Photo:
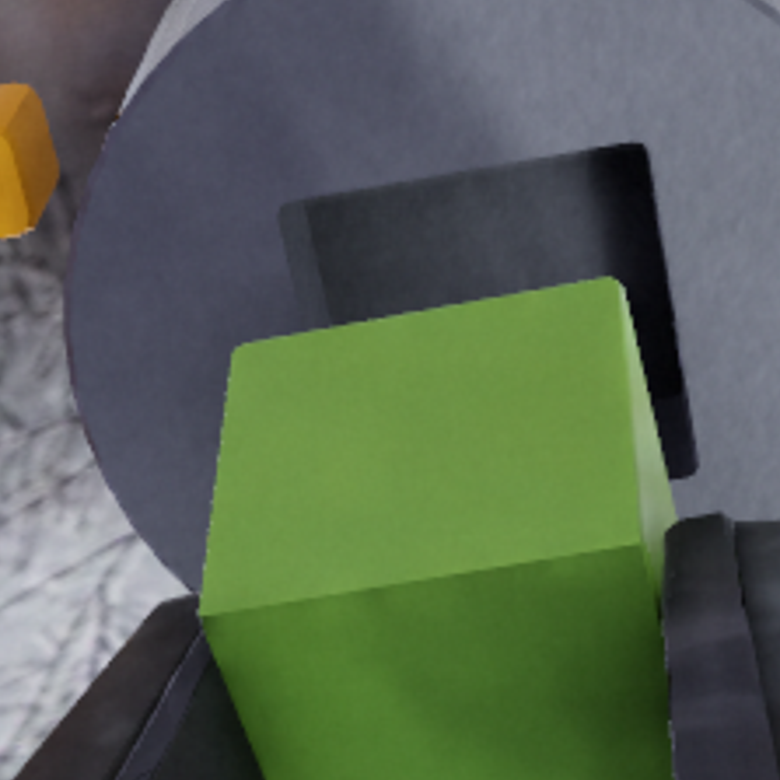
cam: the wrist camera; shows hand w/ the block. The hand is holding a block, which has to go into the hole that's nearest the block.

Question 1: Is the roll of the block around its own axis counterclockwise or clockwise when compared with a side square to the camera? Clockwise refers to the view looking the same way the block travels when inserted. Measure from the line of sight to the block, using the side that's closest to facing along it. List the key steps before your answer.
Across its leading end, its midline runs from (281, 487) to (656, 422)
Square to the camera, that would run from (275, 454) to (658, 455)
So it's rolled about 13° counterclockwise
Answer: counterclockwise
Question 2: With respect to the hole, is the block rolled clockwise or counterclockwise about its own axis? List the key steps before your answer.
Across its leading end, its midline runs from (281, 487) to (656, 422)
Matched to the hole, that would run from (280, 481) to (657, 427)
So it's rolled about 2° counterclockwise
Answer: counterclockwise
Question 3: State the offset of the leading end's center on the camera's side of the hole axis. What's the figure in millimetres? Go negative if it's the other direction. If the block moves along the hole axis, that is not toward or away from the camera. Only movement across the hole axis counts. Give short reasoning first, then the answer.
Leading end at (466, 455), hole at (492, 343)
Gap along the axis ≈ 23.5 mm
Pushed straight in, it lands at (468, 317)
Its miss has a component of 26.2 px closer to the camera
Scale that way ≈ 12.39 px/mm
Offset = 26.2 / 12.39 = 2.1 mm
Answer: +2.1
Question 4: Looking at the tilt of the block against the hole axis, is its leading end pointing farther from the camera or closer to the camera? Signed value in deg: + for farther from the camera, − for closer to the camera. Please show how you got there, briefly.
If it were straight, the block would be seen about 26° from end-on
It's seen about 40° from end-on
Its back end leans 40 - 26 = 14° farther from the camera, so its leading end points closer to the camera
Answer: -14
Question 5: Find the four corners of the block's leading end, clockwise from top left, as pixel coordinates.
(228, 339), (620, 267), (688, 561), (330, 620)
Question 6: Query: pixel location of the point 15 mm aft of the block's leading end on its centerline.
(466, 615)
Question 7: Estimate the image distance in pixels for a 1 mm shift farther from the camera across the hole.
12.3
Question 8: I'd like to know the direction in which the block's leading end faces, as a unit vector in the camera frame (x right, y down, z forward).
[0.00, -0.62, 0.78]
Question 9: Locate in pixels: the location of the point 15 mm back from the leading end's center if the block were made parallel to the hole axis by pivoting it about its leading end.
(465, 565)
